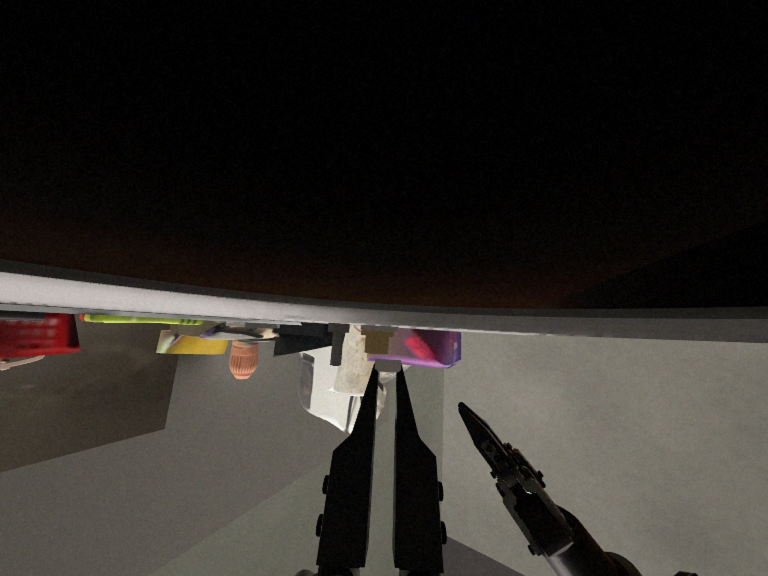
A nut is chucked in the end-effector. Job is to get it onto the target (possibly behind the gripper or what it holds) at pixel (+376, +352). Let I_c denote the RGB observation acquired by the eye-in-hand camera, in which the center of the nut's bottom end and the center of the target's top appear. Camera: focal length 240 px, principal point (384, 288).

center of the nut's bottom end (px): (388, 359)
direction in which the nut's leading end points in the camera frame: [0.05, -0.95, 0.30]
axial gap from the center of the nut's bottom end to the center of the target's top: 3 mm
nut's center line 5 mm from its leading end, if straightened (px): (387, 371)
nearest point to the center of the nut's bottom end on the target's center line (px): (375, 361)
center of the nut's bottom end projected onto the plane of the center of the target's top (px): (388, 351)

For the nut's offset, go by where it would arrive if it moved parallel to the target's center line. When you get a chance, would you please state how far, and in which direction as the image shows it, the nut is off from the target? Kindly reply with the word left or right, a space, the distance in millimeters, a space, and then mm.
right 5 mm

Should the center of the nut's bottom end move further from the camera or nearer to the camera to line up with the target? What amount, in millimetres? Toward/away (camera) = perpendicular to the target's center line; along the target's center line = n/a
Hard to tell from this view: somewhere between 16 mm nearer and 1 mm further. A closer look or another angle would help.

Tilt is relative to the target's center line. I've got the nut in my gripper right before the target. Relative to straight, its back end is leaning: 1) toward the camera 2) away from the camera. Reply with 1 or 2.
1

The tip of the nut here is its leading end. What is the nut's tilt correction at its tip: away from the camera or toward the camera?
The tip needs 8° toward the camera.

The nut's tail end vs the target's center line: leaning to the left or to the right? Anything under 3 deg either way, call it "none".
none
